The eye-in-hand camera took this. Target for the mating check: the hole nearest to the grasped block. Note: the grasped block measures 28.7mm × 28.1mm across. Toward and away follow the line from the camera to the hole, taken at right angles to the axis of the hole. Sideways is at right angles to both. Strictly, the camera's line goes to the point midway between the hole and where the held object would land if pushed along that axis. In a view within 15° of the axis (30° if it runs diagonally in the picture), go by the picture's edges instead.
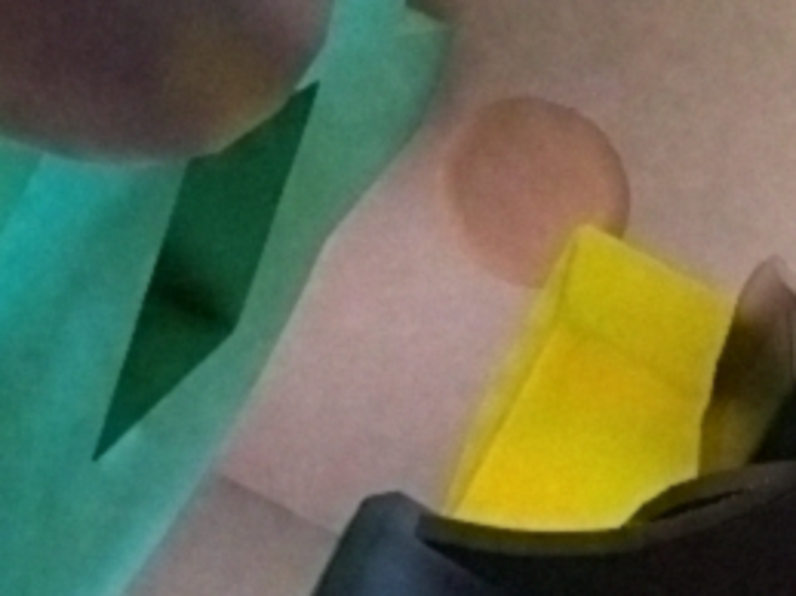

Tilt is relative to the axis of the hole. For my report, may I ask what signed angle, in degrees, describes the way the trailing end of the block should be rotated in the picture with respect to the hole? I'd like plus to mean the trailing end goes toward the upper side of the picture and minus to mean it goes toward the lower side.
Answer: +3°

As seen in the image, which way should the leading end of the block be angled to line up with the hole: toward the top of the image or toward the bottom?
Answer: bottom

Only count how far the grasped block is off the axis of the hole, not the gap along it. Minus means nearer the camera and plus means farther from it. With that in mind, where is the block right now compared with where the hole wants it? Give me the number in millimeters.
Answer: +3 mm

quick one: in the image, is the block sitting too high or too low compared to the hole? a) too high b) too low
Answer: a

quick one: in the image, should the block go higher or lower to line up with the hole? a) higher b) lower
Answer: b

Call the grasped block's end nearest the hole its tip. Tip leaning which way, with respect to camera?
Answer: Toward the camera.
